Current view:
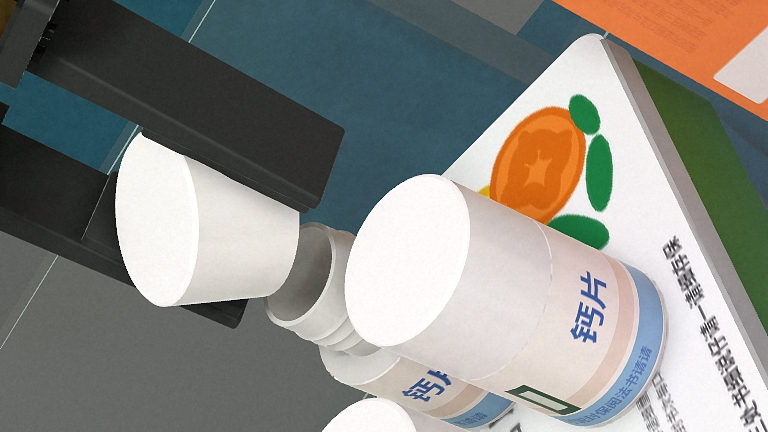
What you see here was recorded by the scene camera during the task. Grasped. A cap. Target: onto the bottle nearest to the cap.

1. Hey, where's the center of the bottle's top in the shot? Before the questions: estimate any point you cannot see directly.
(298, 273)
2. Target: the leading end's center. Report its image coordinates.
(256, 209)
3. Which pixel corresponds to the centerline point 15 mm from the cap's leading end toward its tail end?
(198, 214)
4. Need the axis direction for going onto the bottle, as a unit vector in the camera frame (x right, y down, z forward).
[0.73, 0.33, 0.59]
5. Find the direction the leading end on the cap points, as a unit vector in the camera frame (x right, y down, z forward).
[0.85, -0.07, 0.53]
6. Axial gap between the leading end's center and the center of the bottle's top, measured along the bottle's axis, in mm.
18.5 mm
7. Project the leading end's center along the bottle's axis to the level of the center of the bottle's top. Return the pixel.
(316, 235)
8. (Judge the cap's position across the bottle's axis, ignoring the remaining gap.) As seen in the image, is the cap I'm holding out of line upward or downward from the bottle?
upward
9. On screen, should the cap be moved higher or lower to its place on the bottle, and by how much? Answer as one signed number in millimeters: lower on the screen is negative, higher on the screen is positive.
-9.8 mm
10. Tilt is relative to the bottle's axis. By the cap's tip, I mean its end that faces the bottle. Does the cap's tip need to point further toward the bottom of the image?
Yes
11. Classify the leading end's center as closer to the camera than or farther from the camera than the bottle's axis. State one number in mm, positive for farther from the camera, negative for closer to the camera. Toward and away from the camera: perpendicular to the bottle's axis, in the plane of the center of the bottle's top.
-0.6
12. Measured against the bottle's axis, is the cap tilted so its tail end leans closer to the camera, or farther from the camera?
Farther
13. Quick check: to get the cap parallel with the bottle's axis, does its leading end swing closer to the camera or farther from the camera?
Farther
